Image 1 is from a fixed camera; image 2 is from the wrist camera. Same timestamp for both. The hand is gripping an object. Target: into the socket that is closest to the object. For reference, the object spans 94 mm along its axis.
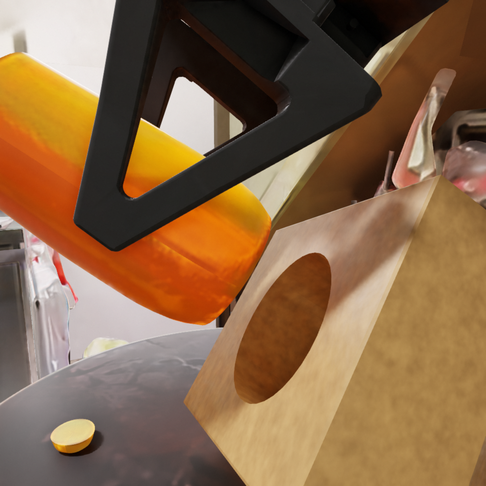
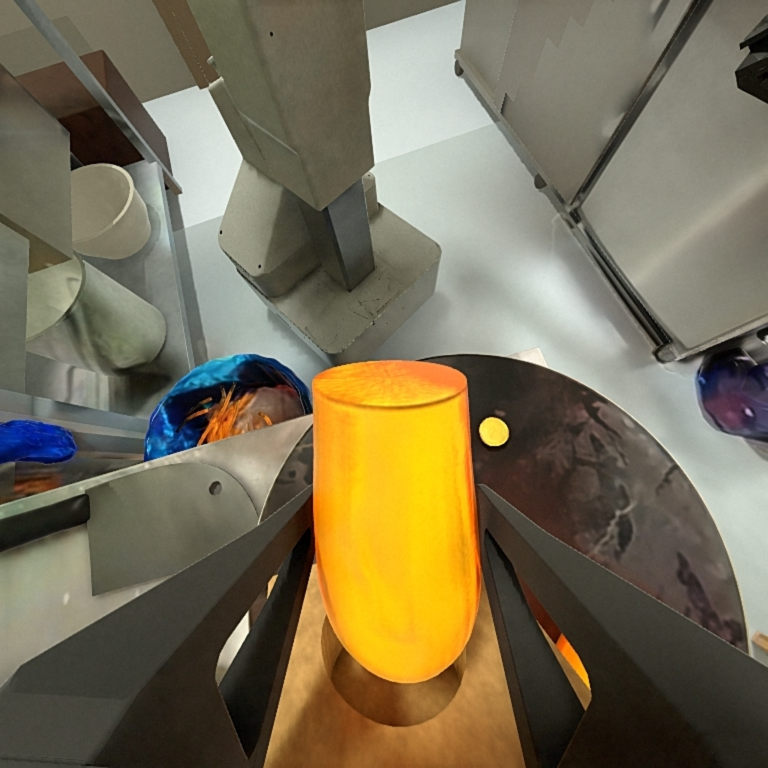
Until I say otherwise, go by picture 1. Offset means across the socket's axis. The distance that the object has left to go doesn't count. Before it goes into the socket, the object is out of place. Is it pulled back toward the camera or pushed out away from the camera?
Pushed out
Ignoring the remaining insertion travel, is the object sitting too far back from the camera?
Yes.
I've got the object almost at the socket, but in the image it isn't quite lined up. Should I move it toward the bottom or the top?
bottom
